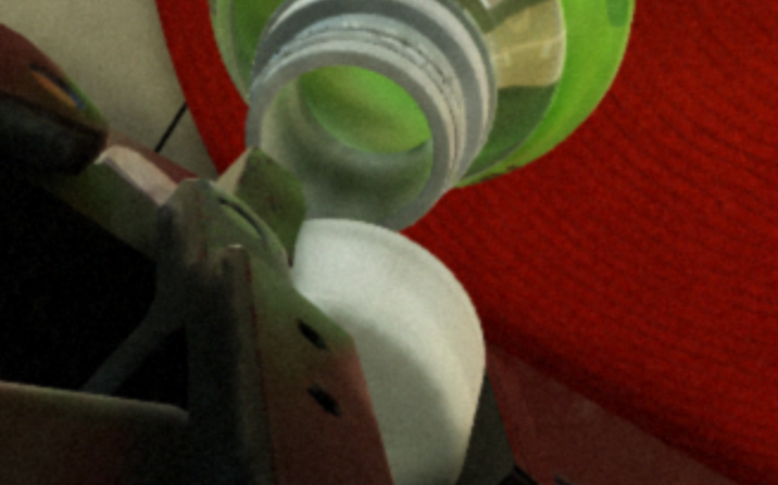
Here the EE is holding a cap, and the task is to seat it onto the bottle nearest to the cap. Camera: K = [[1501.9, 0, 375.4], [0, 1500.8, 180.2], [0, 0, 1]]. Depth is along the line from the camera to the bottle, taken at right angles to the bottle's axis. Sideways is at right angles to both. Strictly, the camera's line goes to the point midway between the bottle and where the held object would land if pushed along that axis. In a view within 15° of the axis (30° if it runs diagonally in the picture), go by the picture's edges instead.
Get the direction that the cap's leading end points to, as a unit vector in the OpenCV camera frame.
[0.17, -0.42, 0.89]

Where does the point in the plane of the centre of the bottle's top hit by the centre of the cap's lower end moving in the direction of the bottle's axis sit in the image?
(390,220)

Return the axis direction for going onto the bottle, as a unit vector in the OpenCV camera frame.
[0.18, -0.43, 0.88]

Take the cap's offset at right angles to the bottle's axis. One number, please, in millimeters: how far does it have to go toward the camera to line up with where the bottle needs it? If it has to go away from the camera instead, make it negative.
+6.8 mm

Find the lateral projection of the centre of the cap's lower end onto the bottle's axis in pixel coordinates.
(293,258)

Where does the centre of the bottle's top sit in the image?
(346,148)

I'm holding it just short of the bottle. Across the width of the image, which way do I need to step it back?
To the left.

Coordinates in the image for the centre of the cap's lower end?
(345,340)
